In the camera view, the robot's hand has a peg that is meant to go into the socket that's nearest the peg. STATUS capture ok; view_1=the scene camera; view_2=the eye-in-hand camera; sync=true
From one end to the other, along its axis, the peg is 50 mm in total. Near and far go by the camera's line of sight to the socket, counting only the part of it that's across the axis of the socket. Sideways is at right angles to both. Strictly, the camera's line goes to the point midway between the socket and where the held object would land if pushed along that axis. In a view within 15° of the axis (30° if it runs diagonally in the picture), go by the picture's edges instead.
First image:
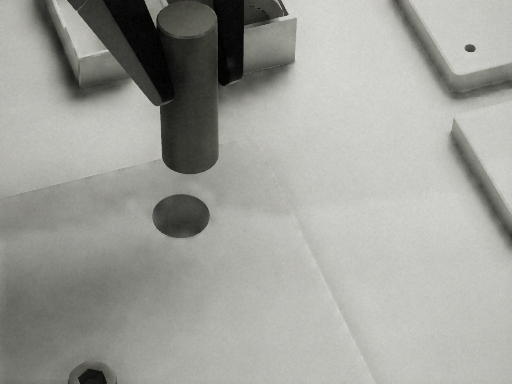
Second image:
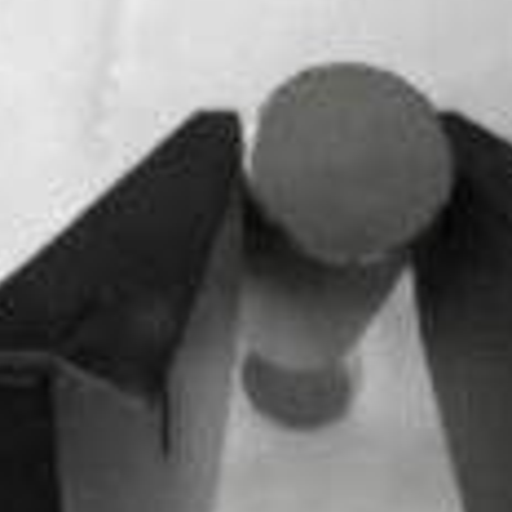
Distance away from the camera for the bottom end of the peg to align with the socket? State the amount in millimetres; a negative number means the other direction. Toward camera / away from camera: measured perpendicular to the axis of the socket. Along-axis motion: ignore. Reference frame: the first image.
0
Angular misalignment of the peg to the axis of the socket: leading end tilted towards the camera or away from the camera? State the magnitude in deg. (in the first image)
5° towards
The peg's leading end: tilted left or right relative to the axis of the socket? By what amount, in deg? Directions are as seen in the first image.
1° right
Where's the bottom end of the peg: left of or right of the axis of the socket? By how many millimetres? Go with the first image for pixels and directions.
3 mm right
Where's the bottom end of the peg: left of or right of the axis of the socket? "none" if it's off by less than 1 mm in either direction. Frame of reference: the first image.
right
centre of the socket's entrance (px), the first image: (180, 215)
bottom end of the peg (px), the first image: (190, 156)
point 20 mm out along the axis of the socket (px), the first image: (180, 170)
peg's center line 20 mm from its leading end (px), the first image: (188, 102)
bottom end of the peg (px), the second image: (301, 302)
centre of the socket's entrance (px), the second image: (302, 367)
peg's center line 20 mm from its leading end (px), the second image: (316, 258)
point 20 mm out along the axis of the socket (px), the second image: (318, 327)
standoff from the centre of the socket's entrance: 26 mm
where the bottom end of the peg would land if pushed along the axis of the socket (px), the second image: (283, 358)
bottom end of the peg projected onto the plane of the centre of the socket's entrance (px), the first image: (190, 215)
